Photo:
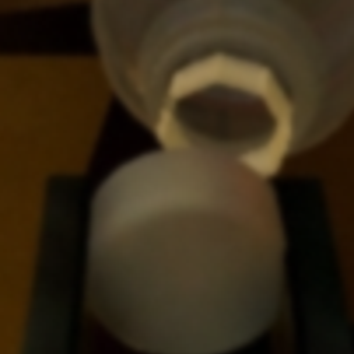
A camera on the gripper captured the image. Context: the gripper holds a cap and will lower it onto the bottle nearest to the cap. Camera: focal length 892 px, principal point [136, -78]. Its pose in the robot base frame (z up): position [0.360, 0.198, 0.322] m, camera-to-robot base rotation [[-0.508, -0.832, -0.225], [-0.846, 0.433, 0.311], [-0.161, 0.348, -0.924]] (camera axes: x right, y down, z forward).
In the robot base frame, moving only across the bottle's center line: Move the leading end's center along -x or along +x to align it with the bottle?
-x
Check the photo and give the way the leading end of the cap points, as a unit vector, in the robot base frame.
[0.09, 0.12, -0.99]
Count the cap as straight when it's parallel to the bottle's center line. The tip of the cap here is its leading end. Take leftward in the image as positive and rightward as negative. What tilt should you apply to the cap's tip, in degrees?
-8.3°
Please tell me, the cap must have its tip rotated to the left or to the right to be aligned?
To the right.
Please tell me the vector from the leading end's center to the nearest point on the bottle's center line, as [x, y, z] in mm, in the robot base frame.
[-2.9, -2.4, 0.0]
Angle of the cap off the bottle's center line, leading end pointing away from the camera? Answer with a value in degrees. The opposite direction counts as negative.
0.0
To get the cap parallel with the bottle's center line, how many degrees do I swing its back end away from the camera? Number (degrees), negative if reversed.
0.0
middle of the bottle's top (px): [223, 134]
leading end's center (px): [185, 229]
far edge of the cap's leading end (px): [174, 306]
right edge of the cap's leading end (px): [283, 238]
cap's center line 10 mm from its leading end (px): [187, 281]
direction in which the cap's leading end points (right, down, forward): [0.02, -0.37, 0.93]
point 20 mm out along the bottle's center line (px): [213, 210]
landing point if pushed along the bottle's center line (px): [202, 125]
